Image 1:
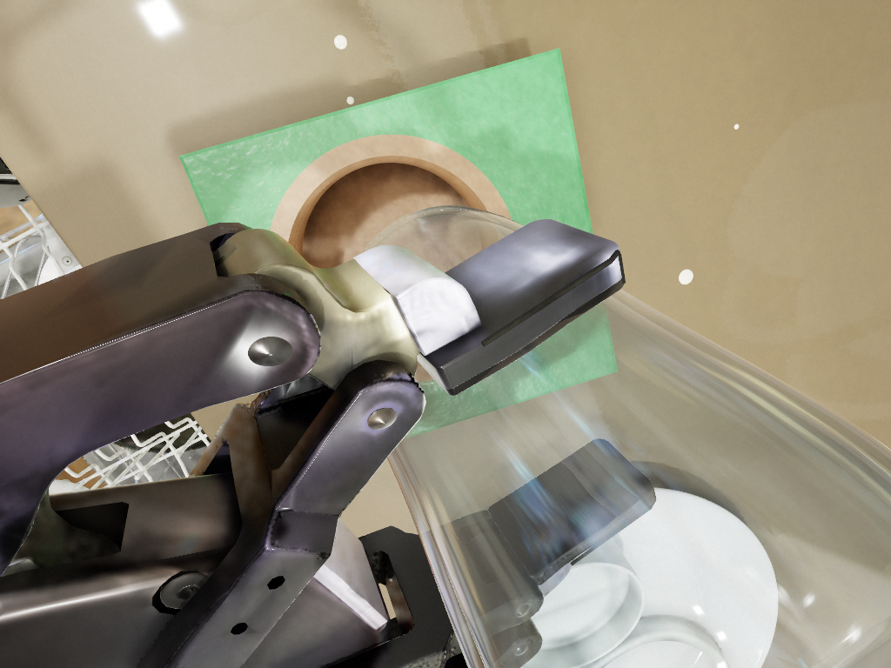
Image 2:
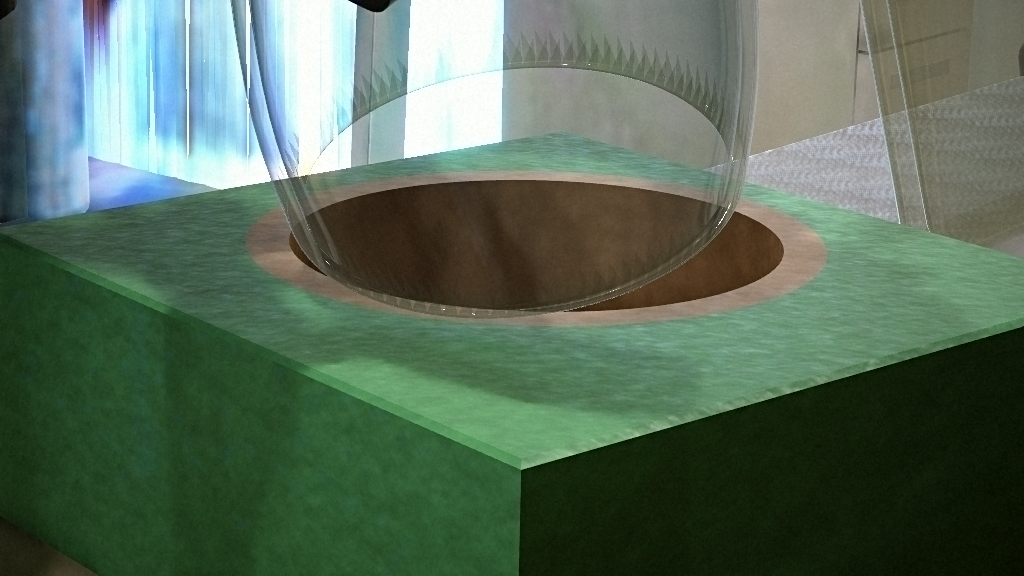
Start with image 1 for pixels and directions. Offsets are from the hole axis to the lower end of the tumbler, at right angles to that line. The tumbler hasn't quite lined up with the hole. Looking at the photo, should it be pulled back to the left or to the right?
It should be pulled back to the left.
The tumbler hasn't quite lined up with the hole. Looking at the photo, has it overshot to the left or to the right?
It has overshot to the right.
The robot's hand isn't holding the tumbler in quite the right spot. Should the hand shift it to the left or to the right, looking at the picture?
It should shift it to the left.
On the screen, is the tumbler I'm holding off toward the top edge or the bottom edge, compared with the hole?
bottom
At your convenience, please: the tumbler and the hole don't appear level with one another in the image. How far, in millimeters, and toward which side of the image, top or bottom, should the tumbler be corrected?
Toward the top, 9.3 mm
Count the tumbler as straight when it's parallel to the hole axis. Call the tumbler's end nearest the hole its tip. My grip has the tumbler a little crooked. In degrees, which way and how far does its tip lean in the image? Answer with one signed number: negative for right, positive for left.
15°
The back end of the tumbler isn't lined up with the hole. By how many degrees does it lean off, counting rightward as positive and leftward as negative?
+15°
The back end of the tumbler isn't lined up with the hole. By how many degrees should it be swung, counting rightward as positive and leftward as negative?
-15°
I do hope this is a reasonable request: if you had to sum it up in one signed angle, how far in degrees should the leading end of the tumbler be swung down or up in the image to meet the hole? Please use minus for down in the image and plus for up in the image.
-14°
